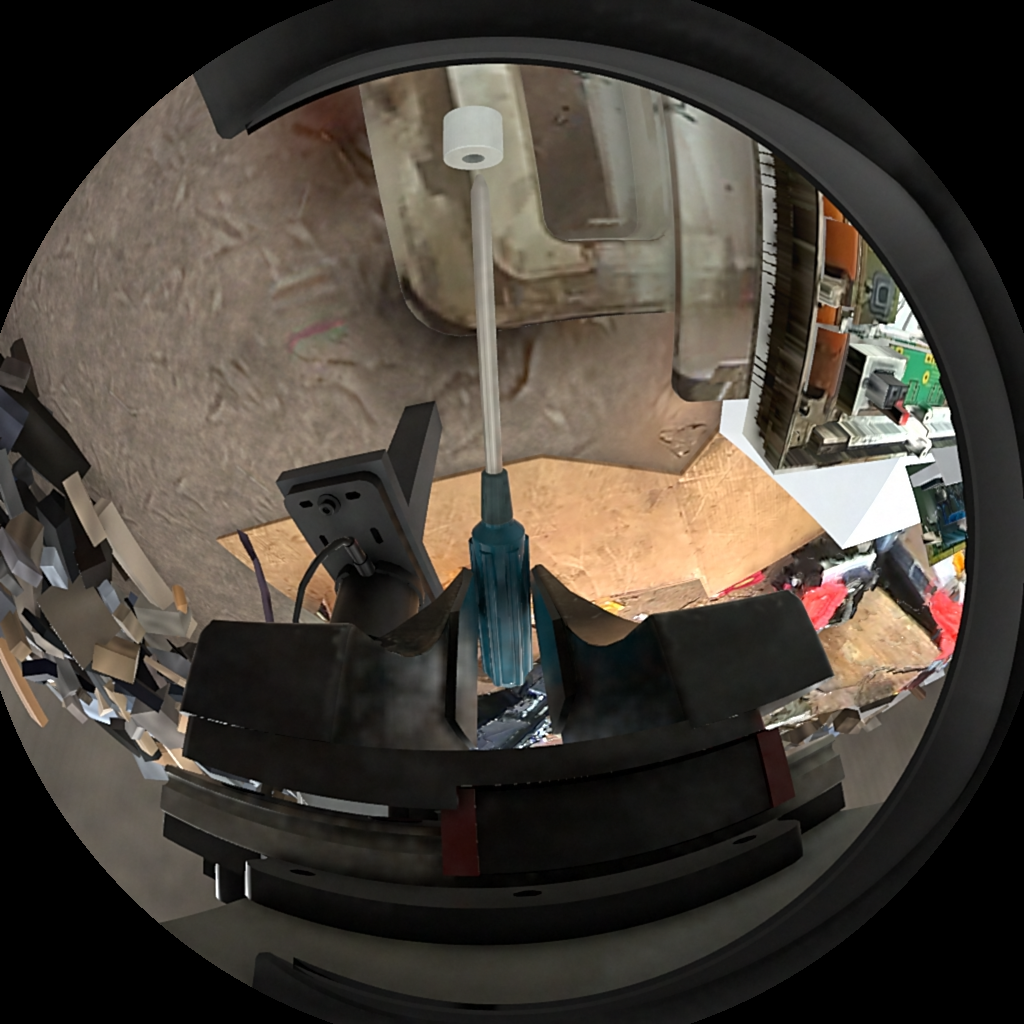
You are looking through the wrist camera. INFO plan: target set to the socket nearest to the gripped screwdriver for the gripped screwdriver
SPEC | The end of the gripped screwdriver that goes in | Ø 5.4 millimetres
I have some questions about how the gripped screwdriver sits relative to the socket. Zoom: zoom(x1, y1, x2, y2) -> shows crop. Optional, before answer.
zoom(390, 70, 580, 260)
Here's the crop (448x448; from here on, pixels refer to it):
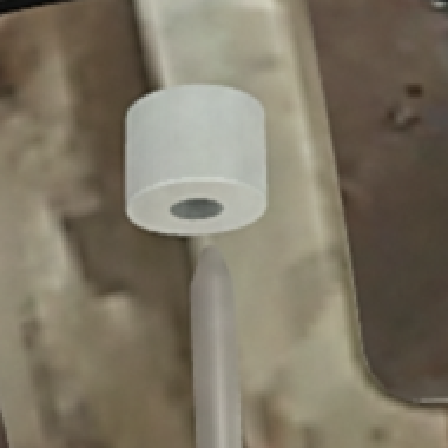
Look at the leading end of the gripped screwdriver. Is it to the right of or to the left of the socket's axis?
Right
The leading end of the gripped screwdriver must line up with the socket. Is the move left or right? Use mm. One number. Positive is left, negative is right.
1.7
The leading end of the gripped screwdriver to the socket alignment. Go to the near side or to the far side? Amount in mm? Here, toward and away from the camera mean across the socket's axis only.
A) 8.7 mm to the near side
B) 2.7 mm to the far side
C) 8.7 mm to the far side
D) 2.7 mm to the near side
C
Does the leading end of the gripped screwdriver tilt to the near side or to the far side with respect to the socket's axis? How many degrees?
0.1 deg to the near side
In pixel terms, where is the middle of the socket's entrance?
[196, 209]
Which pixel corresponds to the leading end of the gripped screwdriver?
[210, 245]
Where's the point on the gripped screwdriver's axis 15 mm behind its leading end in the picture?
[214, 347]
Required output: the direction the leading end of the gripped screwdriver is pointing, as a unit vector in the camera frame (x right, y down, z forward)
[-0.04, -0.89, -0.46]
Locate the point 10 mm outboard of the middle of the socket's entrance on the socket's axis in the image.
[198, 269]
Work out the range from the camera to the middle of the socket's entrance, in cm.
13.6 cm
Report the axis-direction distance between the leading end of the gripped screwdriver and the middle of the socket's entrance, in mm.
10.1
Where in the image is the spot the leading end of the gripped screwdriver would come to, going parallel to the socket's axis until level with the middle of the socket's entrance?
[209, 181]
